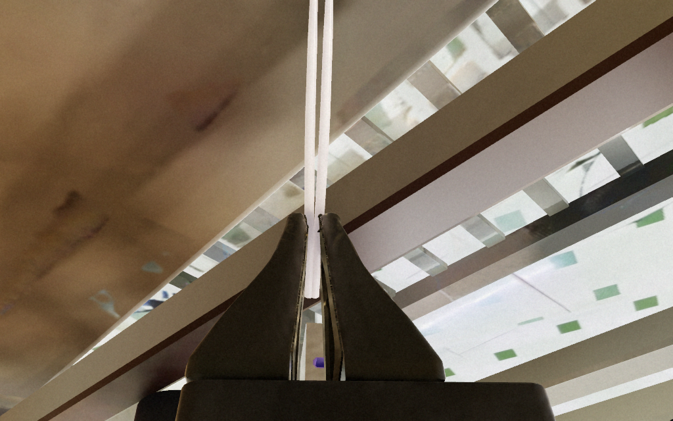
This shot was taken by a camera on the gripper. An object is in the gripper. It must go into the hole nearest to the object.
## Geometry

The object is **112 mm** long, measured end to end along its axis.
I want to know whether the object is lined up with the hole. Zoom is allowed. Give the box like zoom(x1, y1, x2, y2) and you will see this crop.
zoom(200, 190, 430, 420)
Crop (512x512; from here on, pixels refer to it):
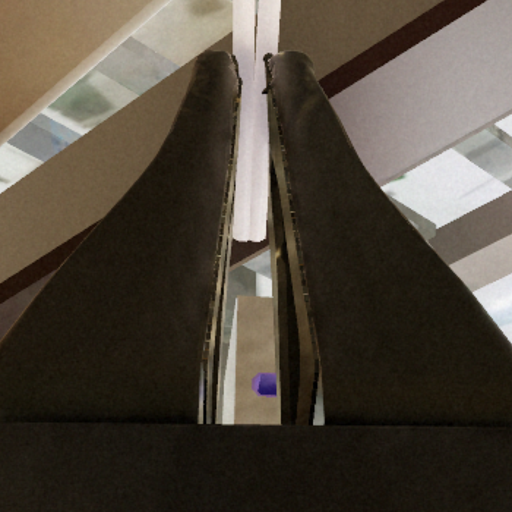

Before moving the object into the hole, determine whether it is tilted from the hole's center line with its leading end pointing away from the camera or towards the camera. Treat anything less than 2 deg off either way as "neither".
Towards

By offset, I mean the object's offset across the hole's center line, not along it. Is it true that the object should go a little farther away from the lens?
Yes

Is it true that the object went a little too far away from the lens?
No

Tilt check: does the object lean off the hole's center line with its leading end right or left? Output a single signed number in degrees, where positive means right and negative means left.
6.8

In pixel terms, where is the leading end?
(249, 236)

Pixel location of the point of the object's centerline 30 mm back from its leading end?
(255, 48)

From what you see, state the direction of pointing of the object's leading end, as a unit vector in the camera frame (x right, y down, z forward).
[-0.04, 0.93, 0.35]

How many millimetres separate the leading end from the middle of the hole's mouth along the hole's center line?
48 mm

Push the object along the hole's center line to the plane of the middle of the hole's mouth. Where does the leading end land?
(227, 384)
